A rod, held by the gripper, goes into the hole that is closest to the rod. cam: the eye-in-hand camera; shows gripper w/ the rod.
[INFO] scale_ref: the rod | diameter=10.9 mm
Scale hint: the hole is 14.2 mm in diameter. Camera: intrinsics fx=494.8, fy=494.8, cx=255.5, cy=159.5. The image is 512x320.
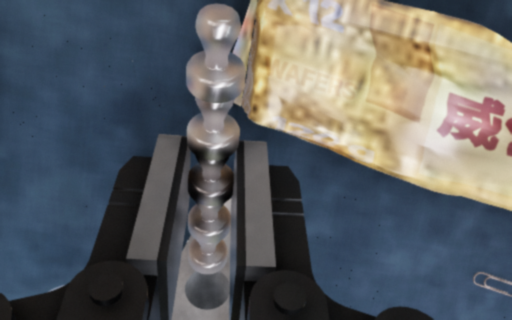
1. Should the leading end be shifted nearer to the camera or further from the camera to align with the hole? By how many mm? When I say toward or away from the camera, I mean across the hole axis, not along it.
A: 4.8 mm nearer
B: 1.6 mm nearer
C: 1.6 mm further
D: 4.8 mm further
C
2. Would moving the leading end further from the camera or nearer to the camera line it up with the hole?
further
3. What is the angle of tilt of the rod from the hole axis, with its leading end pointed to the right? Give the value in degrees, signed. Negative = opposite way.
-1
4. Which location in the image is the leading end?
(207,258)
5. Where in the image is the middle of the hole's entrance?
(207,288)
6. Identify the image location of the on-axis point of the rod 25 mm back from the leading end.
(210,205)
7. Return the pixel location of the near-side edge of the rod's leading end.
(207,275)
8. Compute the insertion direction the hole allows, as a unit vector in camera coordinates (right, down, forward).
[-0.08, 0.67, 0.74]
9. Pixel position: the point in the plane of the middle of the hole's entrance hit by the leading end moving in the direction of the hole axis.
(206,293)
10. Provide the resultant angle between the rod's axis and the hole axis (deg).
1 deg
